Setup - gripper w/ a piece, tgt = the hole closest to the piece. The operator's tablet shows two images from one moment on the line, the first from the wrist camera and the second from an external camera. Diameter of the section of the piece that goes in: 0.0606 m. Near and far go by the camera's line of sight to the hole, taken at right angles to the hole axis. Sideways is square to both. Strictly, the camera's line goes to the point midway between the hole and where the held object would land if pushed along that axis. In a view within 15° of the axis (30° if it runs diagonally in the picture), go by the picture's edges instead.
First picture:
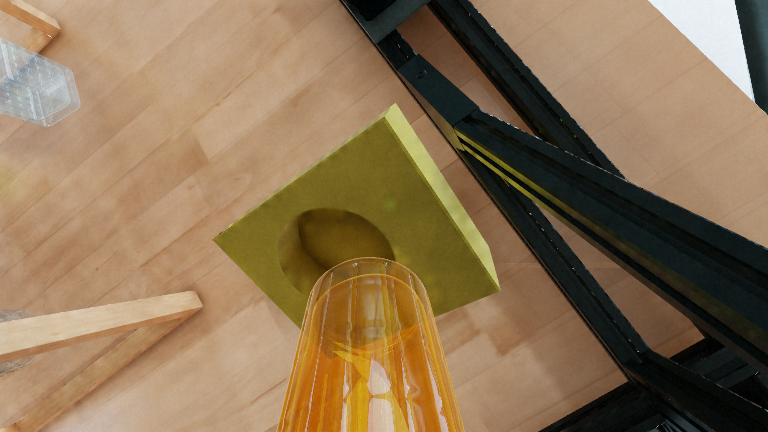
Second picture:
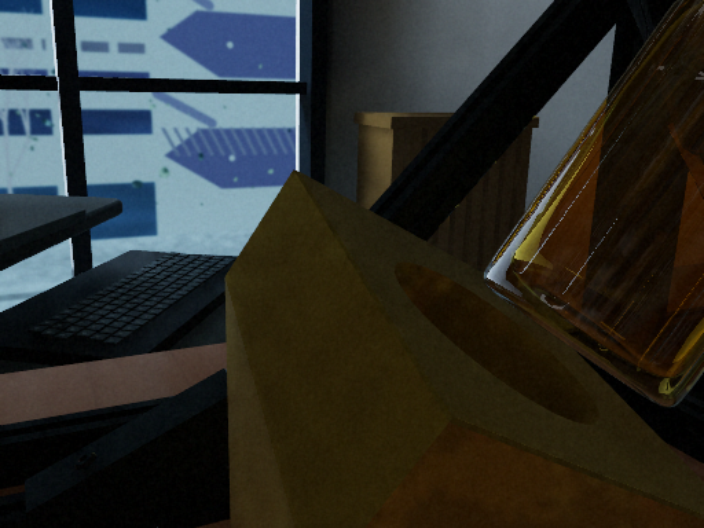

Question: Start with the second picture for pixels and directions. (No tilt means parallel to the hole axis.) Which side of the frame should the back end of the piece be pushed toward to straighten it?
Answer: Right
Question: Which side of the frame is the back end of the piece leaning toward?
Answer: Left
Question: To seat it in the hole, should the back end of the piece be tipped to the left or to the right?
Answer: right
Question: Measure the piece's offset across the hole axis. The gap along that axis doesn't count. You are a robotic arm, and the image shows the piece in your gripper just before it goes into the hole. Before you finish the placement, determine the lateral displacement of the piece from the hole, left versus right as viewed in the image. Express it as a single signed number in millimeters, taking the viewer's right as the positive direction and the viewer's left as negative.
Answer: +15 mm
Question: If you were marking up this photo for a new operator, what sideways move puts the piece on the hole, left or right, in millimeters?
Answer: Left, 15 mm
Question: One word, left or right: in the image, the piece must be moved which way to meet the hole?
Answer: left
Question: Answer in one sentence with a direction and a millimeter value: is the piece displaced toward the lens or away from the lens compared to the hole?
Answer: It is displaced 21 mm away from the lens.
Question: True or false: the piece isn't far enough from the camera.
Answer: False
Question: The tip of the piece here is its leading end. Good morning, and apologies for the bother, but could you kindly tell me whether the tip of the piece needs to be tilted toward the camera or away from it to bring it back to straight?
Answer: Away
